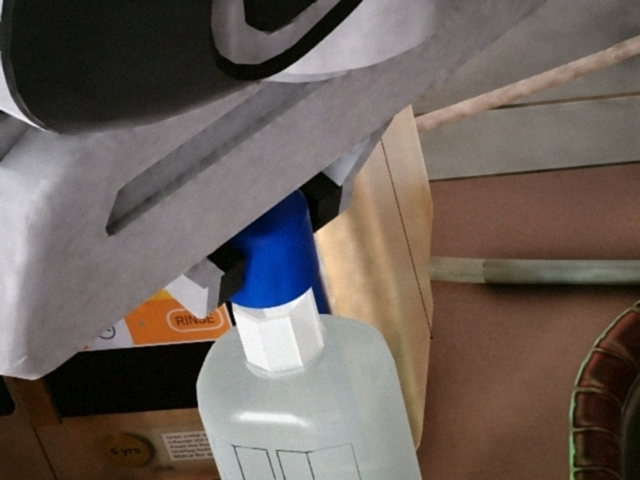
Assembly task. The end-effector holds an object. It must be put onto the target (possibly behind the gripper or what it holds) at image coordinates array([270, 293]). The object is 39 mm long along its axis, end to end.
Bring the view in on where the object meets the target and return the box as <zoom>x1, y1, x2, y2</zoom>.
<zoom>190, 200, 350, 360</zoom>
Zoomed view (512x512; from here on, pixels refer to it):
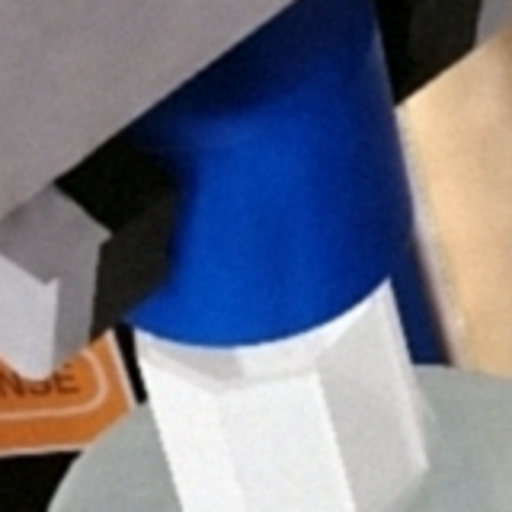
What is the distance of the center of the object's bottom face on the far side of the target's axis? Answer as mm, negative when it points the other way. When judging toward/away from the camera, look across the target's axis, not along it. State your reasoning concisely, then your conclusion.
Bottom at (251, 239), target at (258, 298)
Gap along the axis ≈ 3.3 mm
Pushed straight on, it lands at (259, 266)
Its miss has a component of 30.1 px away from the camera
Scale that way ≈ 7.53 px/mm
Offset = 30.1 / 7.53 = 4.0 mm
Final answer: 4.0
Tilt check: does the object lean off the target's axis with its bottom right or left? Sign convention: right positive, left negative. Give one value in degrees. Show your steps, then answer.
Bottom at (251, 239)
10 mm back along its center line: (232, 153)
If it were straight, that would be at (227, 154)
The difference has a component of 4.8 px right
At about 11.61 px/mm, that's 4.8 / 11.61 = 0.4 mm
Its top leans asin(0.4 / 10) = 2° that way, so its bottom points left
Final answer: -2
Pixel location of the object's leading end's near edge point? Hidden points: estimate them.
(281, 345)
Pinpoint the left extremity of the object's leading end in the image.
(89, 279)
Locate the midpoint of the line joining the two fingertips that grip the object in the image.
(210, 165)
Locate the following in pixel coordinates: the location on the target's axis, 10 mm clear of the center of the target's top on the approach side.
(235, 213)
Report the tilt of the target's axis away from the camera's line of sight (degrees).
49°
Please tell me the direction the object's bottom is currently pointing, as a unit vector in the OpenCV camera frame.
[0.15, 0.75, 0.64]
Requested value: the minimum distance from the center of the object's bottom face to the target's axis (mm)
4.1 mm
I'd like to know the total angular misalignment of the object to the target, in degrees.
2°
